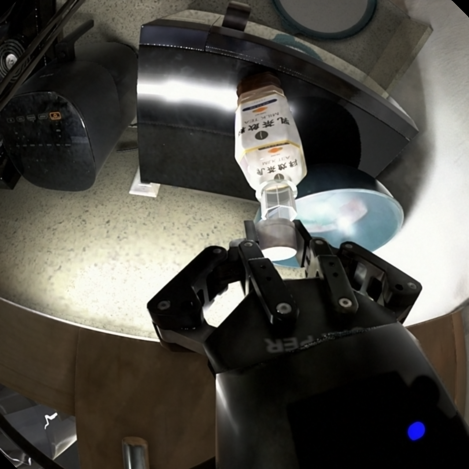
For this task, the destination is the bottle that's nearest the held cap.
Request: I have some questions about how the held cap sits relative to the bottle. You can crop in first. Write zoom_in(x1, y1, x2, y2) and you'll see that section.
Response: zoom_in(220, 180, 320, 280)
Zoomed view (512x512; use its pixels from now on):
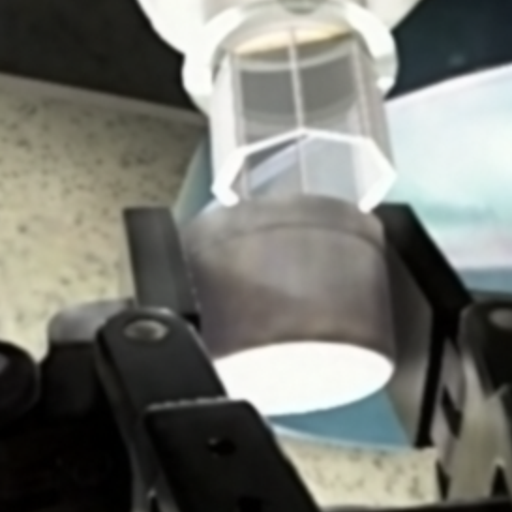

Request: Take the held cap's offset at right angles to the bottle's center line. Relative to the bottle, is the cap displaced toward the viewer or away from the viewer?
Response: Away from the viewer

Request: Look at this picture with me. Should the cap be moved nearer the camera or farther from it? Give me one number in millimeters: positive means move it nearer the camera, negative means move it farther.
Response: +5.4 mm

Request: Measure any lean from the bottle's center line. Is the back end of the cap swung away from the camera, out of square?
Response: Yes

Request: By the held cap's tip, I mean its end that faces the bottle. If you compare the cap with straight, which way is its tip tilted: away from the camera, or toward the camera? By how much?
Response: Toward the camera, 7 degrees
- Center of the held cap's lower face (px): (275, 240)
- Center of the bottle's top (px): (305, 182)
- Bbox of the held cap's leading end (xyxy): [168, 192, 382, 280]
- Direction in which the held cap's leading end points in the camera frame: [-0.02, -0.92, 0.38]
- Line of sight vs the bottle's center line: 57°
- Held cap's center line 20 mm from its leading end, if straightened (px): (285, 363)
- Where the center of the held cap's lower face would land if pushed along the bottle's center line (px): (273, 205)
